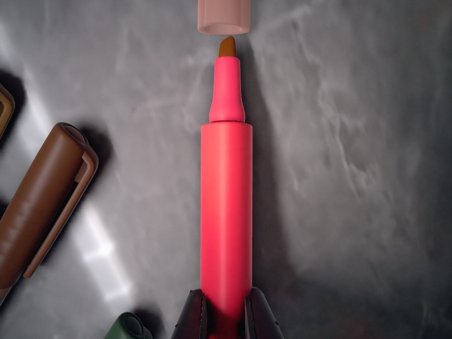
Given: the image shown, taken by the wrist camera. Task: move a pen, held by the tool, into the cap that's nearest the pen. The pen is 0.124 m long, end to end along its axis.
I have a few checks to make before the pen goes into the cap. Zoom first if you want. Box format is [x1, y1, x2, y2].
[140, 0, 280, 140]
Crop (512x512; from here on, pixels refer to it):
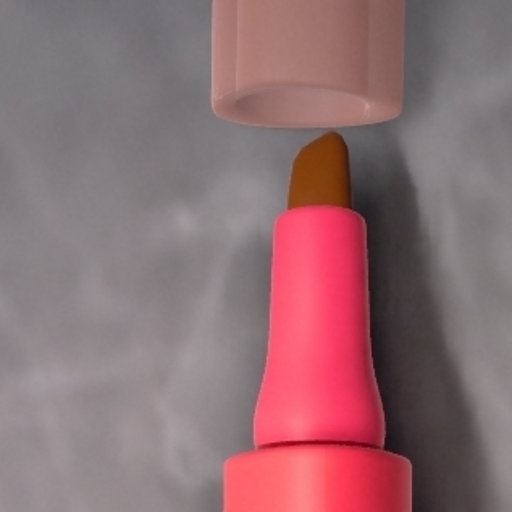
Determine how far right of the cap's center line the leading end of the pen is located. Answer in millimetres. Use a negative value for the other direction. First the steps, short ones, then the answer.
Leading end at (325, 130), cap at (302, 108)
Gap along the axis ≈ 1.7 mm
Pushed straight in, it lands at (326, 107)
Its miss has a component of 24.3 px right
Scale that way ≈ 12.43 px/mm
Offset = 24.3 / 12.43 = 2.0 mm
Final answer: 2.0
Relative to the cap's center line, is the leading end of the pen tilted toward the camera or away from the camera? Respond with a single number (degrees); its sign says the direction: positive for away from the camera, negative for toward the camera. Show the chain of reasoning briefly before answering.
If it were straight, the pen would be seen about 78° from end-on
It's seen about 68° from end-on
Its tail end leans 78 - 68 = 10° toward the camera, so its leading end points away from the camera
Final answer: 10
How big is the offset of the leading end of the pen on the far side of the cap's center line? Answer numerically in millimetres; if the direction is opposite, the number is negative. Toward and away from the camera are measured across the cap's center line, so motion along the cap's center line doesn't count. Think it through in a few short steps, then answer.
Leading end at (325, 130), cap at (302, 108)
Gap along the axis ≈ 1.7 mm
Pushed straight in, it lands at (326, 107)
Its miss has a component of 1.5 px toward the camera
Scale that way ≈ 3.01 px/mm
Offset = 1.5 / 3.01 = 0.5 mm
Final answer: -0.5
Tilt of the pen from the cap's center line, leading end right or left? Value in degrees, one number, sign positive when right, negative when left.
-1
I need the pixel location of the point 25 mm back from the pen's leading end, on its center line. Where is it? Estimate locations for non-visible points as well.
(324, 441)
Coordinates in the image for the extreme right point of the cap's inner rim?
(368, 109)
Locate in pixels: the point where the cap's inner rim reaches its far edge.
(302, 123)
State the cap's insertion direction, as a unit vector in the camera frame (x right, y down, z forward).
[0.02, -0.98, -0.18]
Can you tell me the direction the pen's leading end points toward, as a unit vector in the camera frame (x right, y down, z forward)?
[0.00, -1.00, -0.01]
